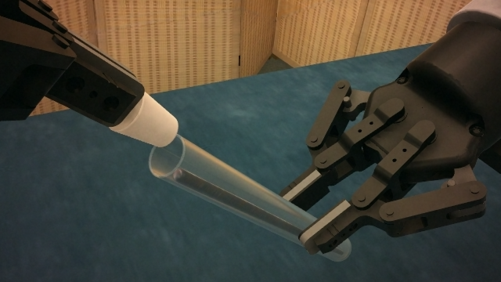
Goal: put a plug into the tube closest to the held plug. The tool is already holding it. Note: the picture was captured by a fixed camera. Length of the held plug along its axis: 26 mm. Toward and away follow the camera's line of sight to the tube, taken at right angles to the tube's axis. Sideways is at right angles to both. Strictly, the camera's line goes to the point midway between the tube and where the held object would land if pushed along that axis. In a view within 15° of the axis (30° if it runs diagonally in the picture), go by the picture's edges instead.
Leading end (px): (166, 131)
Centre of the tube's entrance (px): (165, 154)
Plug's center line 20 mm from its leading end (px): (134, 113)
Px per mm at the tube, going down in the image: 2.3
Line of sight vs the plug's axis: 49°
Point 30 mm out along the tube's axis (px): (115, 127)
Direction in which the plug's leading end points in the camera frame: [0.53, 0.37, 0.76]
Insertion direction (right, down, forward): [0.53, 0.39, 0.76]
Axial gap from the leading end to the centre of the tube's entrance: 1.7 mm
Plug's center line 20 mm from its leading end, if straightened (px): (134, 112)
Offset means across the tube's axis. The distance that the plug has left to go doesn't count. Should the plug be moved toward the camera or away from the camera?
toward the camera
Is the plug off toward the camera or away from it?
away
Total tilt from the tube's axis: 1°
